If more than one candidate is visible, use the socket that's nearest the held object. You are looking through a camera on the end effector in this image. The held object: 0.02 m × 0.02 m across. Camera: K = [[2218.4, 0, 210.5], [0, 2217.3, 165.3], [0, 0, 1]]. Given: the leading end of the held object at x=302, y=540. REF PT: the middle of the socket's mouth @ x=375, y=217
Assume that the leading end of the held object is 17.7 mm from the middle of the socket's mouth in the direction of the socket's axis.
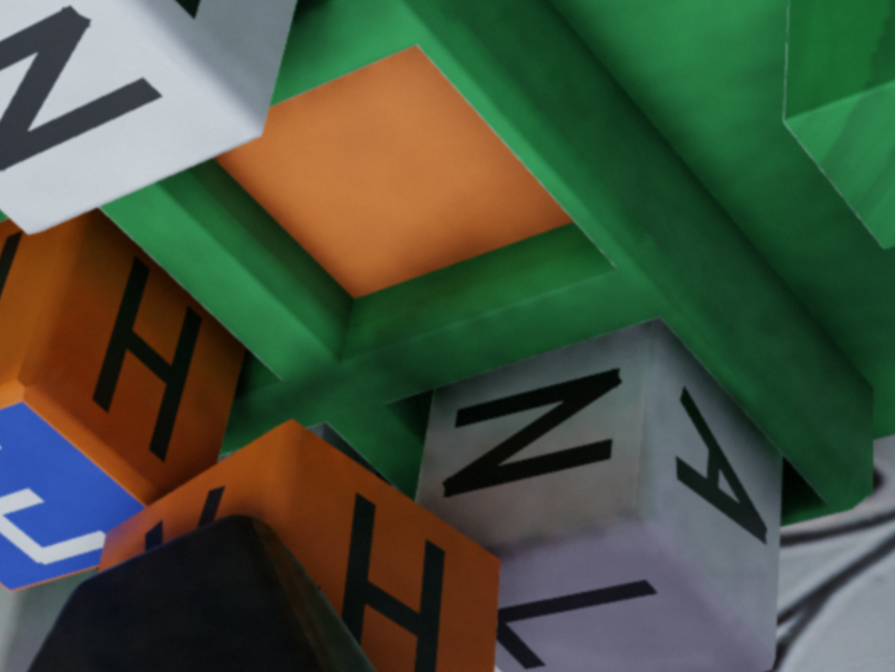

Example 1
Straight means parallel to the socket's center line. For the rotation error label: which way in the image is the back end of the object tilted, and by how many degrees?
Right, 3°

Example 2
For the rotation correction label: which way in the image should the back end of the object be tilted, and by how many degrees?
Left, 3°

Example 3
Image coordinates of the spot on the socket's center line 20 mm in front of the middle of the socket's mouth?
x=327, y=451

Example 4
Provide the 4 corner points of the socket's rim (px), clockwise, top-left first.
x=141, y=165, x=415, y=49, x=612, y=269, x=341, y=360

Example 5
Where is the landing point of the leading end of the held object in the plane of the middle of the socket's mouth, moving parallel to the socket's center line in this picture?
x=344, y=340

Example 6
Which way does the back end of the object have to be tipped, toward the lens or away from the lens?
Away from the lens

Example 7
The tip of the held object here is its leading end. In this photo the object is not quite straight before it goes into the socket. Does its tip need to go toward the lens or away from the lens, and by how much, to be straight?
Toward the lens, 4°

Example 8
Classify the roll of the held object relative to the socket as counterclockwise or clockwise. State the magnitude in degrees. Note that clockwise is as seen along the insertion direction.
counterclockwise, 11°

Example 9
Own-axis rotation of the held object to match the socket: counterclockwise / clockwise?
clockwise

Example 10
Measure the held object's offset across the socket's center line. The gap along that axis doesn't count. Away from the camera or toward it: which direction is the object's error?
Away from the camera.

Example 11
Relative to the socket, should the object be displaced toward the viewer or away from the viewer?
Toward the viewer

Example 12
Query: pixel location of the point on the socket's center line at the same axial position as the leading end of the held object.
x=333, y=422

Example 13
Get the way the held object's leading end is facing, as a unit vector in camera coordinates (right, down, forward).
[0.14, -0.69, 0.71]
